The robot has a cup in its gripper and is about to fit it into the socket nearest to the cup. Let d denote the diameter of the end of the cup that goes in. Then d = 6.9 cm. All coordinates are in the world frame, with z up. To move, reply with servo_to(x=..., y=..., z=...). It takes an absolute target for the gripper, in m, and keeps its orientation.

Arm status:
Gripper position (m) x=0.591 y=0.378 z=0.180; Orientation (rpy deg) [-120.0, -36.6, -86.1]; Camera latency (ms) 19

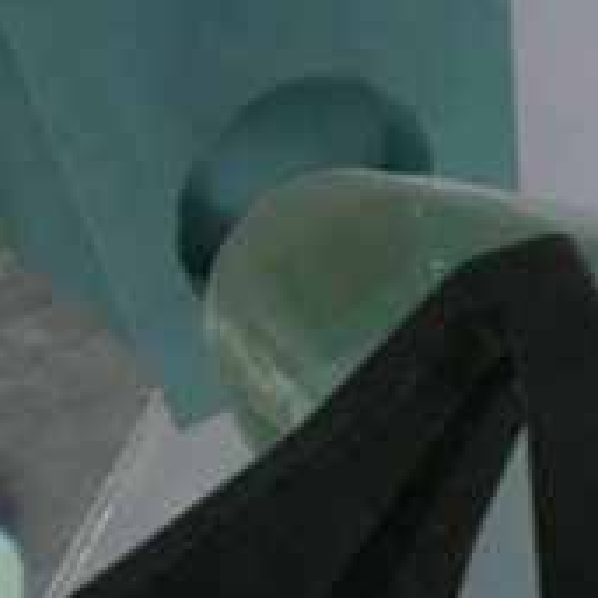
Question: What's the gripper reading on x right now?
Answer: 0.591
